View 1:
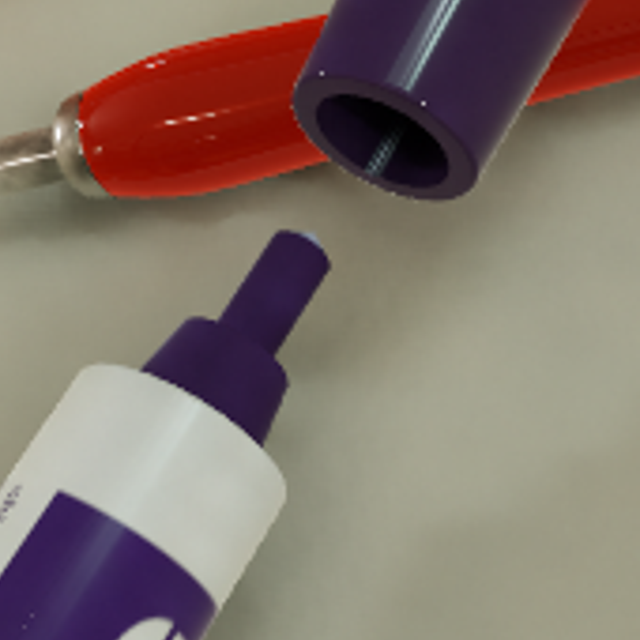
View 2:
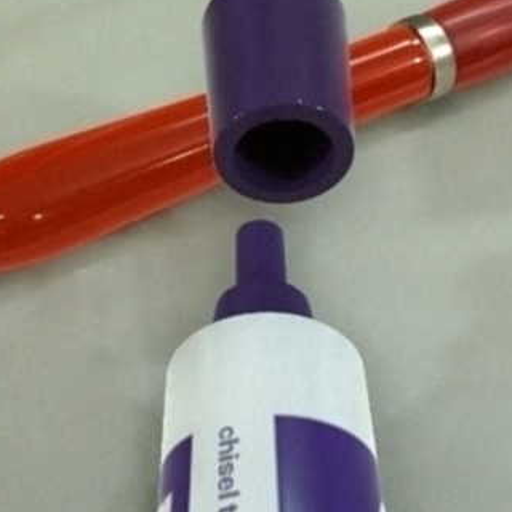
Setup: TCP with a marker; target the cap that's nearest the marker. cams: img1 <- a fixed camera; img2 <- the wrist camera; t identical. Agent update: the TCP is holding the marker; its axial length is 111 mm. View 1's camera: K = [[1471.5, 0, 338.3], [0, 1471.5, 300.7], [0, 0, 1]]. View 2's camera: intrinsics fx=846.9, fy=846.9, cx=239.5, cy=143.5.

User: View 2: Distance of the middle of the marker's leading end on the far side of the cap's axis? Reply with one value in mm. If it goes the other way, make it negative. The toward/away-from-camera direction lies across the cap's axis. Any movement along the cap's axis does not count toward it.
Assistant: +1.9
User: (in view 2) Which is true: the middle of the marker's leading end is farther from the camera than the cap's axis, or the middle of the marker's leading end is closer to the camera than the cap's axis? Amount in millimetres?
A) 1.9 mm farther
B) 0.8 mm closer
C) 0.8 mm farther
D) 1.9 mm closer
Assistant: A
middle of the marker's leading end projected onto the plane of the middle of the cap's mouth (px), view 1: (357, 152)
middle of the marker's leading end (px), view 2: (259, 224)
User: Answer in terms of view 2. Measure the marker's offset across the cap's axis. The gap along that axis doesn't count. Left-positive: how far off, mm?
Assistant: 3.1 mm
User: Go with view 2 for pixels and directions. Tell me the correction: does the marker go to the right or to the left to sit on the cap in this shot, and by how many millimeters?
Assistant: To the right, 3.1 millimeters
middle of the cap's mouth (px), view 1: (381, 142)
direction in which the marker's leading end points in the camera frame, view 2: [-0.01, -0.61, 0.79]
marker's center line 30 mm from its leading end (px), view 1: (99, 566)
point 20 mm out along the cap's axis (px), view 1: (261, 364)
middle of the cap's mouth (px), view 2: (283, 157)
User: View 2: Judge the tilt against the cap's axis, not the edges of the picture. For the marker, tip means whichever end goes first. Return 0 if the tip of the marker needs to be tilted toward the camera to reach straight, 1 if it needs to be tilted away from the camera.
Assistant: 0
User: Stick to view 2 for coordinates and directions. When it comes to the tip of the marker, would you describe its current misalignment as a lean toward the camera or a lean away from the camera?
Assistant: Away
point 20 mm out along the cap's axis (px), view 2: (295, 309)
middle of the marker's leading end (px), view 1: (313, 232)
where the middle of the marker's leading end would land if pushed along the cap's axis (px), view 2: (256, 171)
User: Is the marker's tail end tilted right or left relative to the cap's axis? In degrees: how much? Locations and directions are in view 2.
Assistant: 0°
